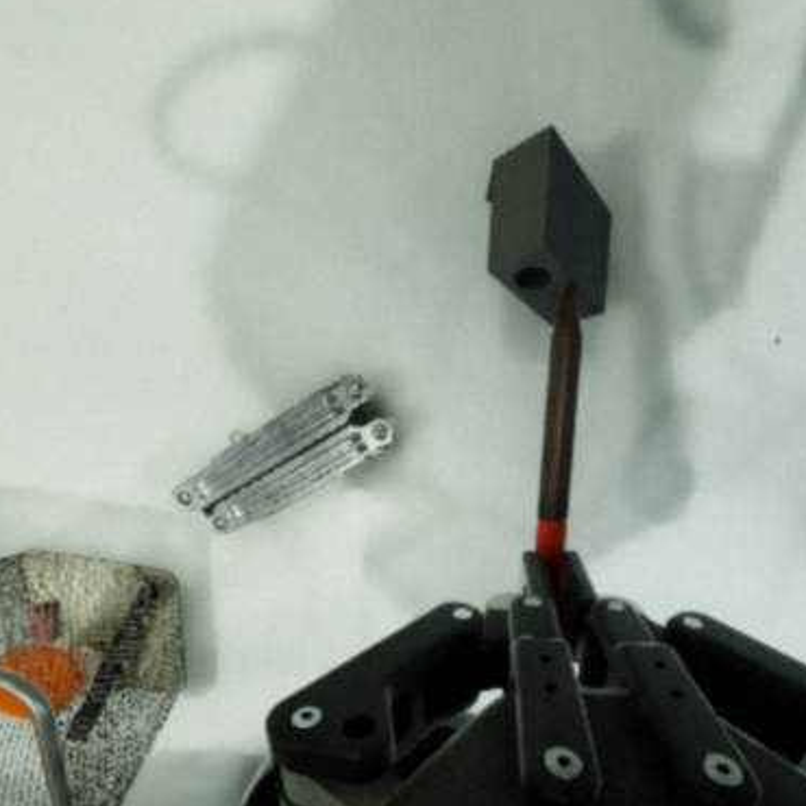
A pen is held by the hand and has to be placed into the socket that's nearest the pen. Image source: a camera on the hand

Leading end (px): [570, 280]
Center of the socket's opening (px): [532, 278]
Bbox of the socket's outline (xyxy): [514, 267, 551, 289]
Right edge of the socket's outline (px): [551, 278]
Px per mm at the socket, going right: 3.2

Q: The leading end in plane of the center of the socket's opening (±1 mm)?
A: Yes
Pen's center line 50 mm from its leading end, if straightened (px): [559, 442]
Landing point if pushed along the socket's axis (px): [571, 277]

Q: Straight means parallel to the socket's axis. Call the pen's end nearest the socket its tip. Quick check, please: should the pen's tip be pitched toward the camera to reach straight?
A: No

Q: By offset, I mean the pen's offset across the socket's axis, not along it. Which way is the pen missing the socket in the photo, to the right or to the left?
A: It's missing it to the right.

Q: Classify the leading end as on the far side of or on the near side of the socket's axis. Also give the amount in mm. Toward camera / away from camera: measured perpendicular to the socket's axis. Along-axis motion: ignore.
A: 0.0 mm

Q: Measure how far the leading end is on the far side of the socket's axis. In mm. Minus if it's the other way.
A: 0.0
